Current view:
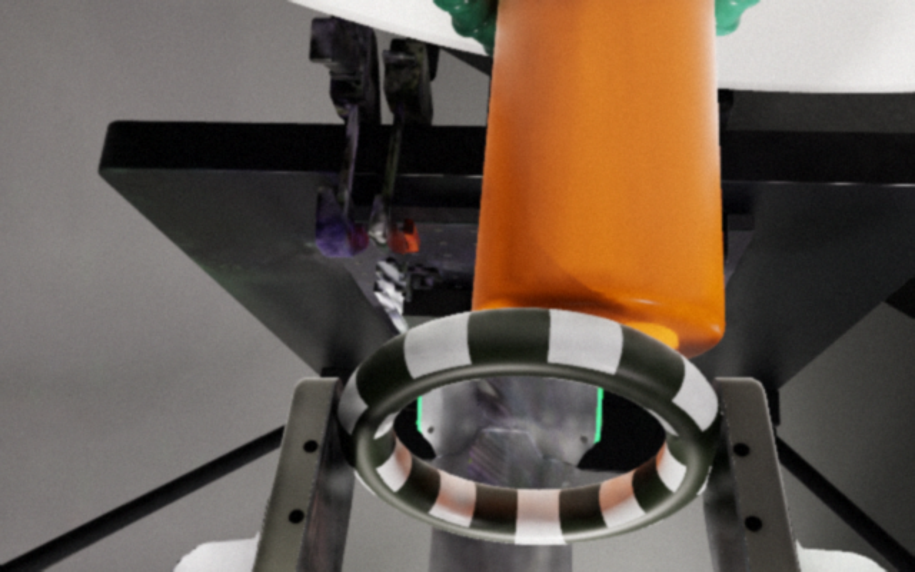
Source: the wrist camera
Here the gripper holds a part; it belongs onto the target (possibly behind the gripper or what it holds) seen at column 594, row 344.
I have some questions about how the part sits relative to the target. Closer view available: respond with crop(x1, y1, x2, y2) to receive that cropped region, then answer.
crop(270, 32, 810, 572)
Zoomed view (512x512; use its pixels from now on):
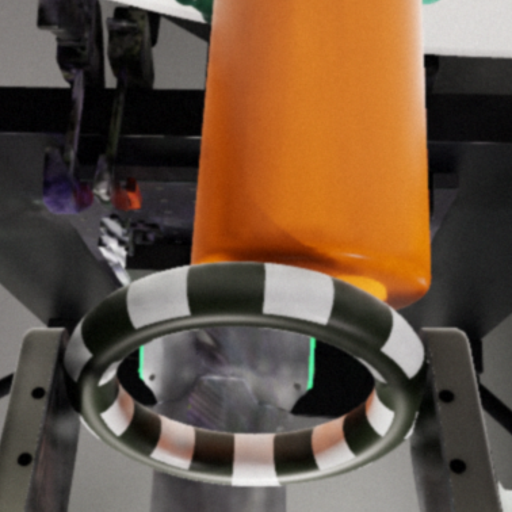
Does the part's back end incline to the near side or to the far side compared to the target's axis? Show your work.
If it were straight, the part would be seen about 80° from end-on
It's seen about 57° from end-on
Its back end leans 80 - 57 = 23° to the near side, so its leading end points to the far side
Answer: near side
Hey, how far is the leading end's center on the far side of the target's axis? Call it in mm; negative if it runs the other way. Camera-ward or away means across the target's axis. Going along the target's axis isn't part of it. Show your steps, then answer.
Leading end at (244,363), target at (307,296)
Gap along the axis ≈ 11.7 mm
Pushed straight on, it lands at (248,296)
Its miss has a component of 3.2 px to the far side
Scale that way ≈ 1.5 px/mm
Offset = 3.2 / 1.5 = 2.1 mm
Answer: 2.1
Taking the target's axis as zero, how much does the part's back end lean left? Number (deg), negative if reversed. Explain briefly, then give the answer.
Leading end at (244,363)
10 mm back along its center line: (243,416)
If it were straight, that would be at (241,423)
The difference has a component of 2.0 px right
At about 6.13 px/mm, that's 2.0 / 6.13 = 0.3 mm
Its back end leans asin(0.3 / 10) = 2° that way, so its leading end points left
Answer: -2
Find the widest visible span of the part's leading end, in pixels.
344
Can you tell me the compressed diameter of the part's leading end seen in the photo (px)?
189
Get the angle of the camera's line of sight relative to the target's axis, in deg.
75
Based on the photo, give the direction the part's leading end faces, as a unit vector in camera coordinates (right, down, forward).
[0.08, -0.75, 0.65]
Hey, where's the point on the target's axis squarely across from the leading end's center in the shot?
(305,364)
